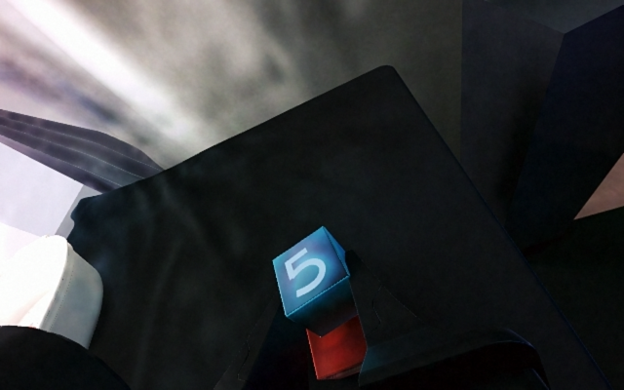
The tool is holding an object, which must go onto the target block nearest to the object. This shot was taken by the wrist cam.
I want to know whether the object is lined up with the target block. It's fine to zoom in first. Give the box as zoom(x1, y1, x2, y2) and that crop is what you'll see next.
zoom(220, 130, 480, 390)
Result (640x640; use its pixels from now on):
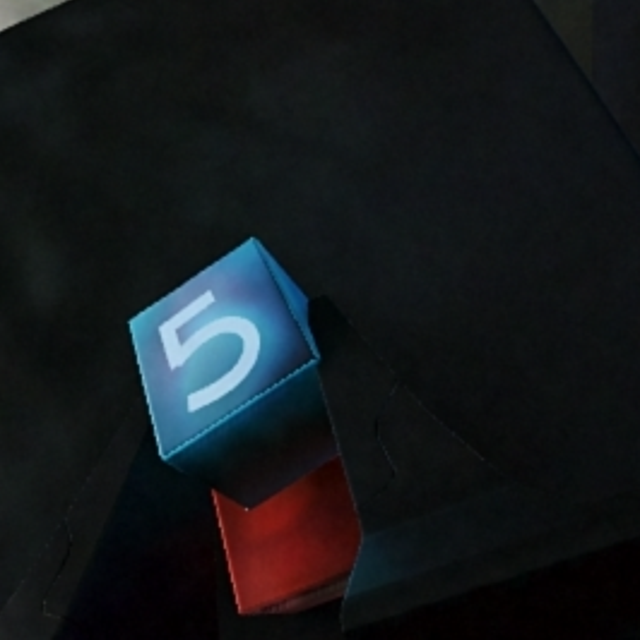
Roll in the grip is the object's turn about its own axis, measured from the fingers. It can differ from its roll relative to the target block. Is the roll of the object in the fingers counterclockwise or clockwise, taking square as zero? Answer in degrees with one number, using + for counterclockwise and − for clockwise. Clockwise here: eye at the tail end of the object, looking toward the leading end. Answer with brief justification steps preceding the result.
Across its leading end, its midline runs from (225, 441) to (347, 362)
Square in the fingers, that would run from (222, 428) to (352, 374)
So it's rolled about 11° counterclockwise
Answer: 11
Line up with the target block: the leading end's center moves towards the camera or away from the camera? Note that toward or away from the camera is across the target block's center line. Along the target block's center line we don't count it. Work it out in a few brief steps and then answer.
Leading end at (285, 402), target block at (285, 500)
Gap along the axis ≈ 5.5 mm
Pushed straight on, it lands at (295, 408)
Its miss has a component of 25.1 px away from the camera
Scale that way ≈ 4.77 px/mm
Offset = 25.1 / 4.77 = 5.3 mm
Answer: towards
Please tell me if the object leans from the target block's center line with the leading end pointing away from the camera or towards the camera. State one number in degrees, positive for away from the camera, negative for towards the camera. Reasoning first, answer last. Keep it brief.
Leading end at (285, 402)
20 mm back along its center line: (238, 360)
If it were straight, that would be at (246, 376)
The difference has a component of 14.2 px away from the camera
At about 4.91 px/mm, that's 14.2 / 4.91 = 2.9 mm
Its tail end leans asin(2.9 / 20) = 8° that way, so its leading end points towards the camera
Answer: -8
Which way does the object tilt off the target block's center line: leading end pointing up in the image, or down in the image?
down
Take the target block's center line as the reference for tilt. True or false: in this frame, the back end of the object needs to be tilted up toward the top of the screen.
False
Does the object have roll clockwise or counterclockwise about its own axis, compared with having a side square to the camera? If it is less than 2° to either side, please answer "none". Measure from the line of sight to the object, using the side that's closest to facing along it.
clockwise
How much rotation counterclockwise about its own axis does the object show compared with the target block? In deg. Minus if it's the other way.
9
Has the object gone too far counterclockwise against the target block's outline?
Yes
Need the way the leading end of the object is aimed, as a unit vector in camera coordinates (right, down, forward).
[0.49, 0.62, 0.61]
